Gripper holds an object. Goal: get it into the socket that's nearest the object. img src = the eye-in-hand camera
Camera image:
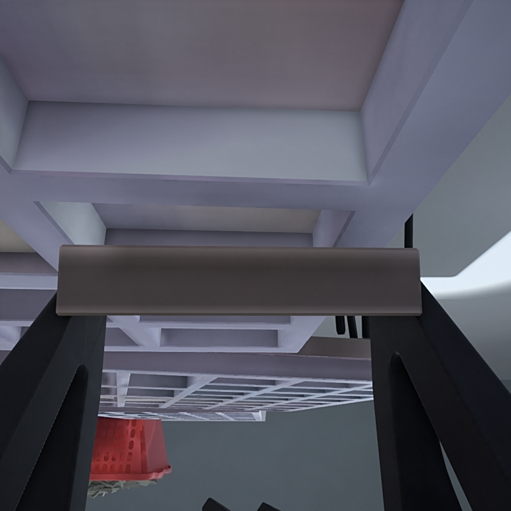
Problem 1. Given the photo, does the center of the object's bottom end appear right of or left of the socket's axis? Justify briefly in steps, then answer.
Leading end at (240, 260), socket at (203, 248)
Gap along the axis ≈ 8.1 mm
Pushed straight in, it lands at (240, 221)
Its miss has a component of 36.0 px right
Scale that way ≈ 4.87 px/mm
Offset = 36.0 / 4.87 = 7.4 mm
Answer: Right

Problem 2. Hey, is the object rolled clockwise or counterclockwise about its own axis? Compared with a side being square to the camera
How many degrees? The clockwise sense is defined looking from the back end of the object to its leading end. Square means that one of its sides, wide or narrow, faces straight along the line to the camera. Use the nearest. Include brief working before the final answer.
Across its leading end, its midline runs from (96, 259) to (378, 261)
Square to the camera, that would run from (97, 260) to (380, 261)
So it's rolled about 2° clockwise
Answer: 2° clockwise

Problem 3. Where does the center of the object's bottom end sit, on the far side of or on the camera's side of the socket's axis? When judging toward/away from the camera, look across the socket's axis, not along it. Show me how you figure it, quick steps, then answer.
Leading end at (240, 260), socket at (203, 248)
Gap along the axis ≈ 8.1 mm
Pushed straight in, it lands at (240, 221)
Its miss has a component of 28.6 px towards the camera
Scale that way ≈ 1.97 px/mm
Offset = 28.6 / 1.97 = 14.5 mm
Answer: Camera's side

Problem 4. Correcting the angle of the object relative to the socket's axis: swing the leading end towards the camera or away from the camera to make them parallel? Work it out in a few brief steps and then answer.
If it were straight, the object would be seen about 69° from end-on
It's seen about 83° from end-on
Its back end leans 83 - 69 = 14° away from the camera, so its leading end points towards the camera
Answer: Away

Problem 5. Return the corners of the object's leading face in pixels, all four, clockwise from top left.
(58, 244), (420, 247), (351, 271), (120, 269)

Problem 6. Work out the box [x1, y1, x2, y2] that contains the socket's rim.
[35, 200, 354, 280]

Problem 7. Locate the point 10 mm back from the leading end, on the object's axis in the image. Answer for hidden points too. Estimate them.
(239, 315)

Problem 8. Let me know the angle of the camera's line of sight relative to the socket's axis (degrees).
68

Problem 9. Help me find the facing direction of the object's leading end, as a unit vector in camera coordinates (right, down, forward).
[0.00, -0.99, 0.13]
